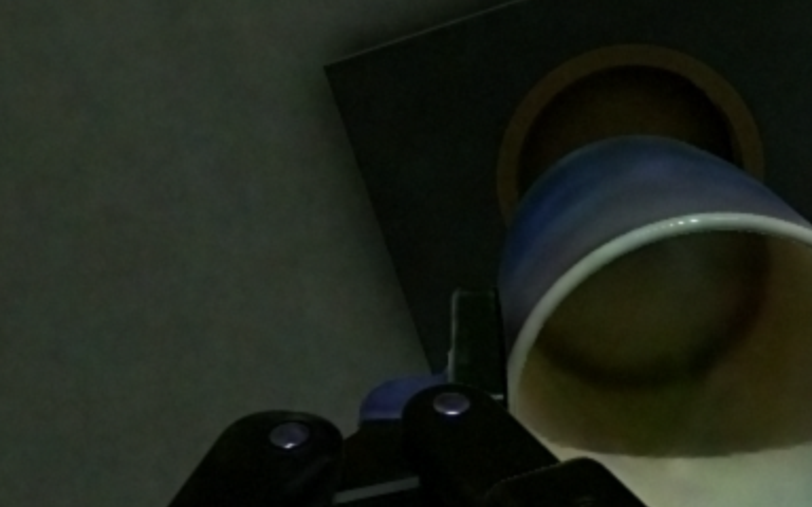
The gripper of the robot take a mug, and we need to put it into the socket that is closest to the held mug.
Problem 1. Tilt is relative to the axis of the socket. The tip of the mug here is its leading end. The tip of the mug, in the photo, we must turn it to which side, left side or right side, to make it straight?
right
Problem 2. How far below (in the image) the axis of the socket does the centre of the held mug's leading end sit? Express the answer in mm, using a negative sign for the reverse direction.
4.1
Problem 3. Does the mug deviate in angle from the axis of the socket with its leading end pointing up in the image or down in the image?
Up
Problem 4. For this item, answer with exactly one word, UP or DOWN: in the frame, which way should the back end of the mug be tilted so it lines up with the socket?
UP
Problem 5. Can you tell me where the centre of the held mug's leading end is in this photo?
[631, 258]
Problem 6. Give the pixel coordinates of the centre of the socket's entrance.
[629, 177]
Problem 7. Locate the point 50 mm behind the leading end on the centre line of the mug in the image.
[685, 365]
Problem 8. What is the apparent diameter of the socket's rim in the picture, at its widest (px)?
228 px
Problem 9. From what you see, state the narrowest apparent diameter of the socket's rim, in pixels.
218 px
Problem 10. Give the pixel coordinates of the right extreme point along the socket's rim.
[743, 178]
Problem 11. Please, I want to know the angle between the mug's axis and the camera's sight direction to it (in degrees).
22°
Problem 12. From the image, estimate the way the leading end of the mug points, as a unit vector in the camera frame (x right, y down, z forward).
[0.00, -0.28, 0.96]
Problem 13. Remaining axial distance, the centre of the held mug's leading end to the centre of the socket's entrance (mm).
Hard to tell when looking along the axis: probably 61 to 90 mm. A side view would help.
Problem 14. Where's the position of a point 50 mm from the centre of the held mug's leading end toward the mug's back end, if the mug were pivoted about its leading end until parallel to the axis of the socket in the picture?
[674, 344]
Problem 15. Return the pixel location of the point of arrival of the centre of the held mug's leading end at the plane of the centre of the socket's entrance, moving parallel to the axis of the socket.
[598, 192]
